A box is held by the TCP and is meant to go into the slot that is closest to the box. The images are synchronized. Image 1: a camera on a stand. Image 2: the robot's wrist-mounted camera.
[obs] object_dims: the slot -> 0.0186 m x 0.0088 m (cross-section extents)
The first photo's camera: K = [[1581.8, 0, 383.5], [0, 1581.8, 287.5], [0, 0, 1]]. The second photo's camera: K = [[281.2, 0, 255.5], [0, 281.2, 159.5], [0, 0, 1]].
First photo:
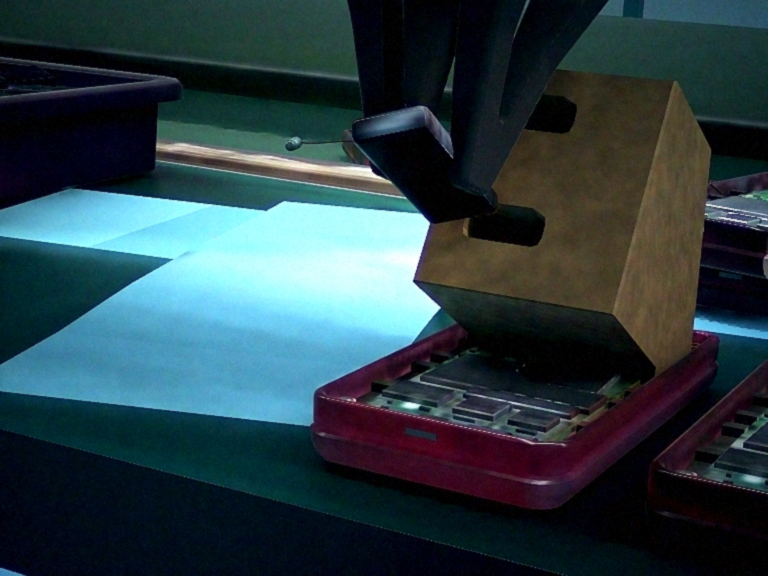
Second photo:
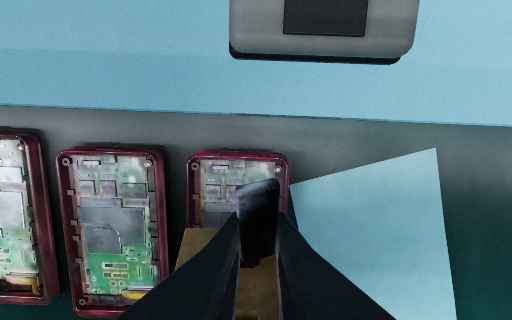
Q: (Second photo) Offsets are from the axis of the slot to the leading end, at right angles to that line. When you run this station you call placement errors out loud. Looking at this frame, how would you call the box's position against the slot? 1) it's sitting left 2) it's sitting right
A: 2

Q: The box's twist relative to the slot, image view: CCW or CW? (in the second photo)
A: CCW

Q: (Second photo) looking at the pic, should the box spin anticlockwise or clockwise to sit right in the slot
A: clockwise

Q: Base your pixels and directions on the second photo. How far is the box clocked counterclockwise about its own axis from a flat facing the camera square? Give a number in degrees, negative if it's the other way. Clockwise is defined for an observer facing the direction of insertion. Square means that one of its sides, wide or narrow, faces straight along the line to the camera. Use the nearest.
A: +18

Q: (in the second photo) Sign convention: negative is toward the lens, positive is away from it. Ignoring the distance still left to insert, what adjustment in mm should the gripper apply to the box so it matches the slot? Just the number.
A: 0.8

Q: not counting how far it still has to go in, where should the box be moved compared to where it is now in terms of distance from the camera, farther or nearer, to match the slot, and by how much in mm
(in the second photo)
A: farther, 0.8 mm

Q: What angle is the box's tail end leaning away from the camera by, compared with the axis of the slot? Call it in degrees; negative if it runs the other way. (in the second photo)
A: 0

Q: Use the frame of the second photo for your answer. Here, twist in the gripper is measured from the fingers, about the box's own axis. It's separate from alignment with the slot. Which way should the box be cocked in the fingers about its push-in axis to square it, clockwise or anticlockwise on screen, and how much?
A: clockwise, 19°

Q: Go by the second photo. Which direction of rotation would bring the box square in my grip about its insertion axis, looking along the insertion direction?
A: Clockwise
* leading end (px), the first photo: (464, 209)
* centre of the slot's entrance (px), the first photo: (504, 223)
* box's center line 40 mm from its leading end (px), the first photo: (398, 134)
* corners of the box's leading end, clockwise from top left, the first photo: (429, 204), (499, 191), (500, 214), (430, 227)
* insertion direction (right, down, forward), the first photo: [0.38, 0.33, 0.86]
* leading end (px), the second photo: (258, 255)
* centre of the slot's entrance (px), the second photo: (240, 258)
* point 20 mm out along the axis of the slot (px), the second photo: (239, 234)
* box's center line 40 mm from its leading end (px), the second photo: (257, 196)
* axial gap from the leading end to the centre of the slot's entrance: 4.1 mm
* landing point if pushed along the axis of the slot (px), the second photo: (257, 260)
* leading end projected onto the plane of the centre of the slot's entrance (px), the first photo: (471, 216)

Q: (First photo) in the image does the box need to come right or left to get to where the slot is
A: right

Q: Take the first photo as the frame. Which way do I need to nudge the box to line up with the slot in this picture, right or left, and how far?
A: Right, 7.5 mm

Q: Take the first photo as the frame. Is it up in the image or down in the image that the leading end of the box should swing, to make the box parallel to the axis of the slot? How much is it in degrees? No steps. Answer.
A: down, 1°
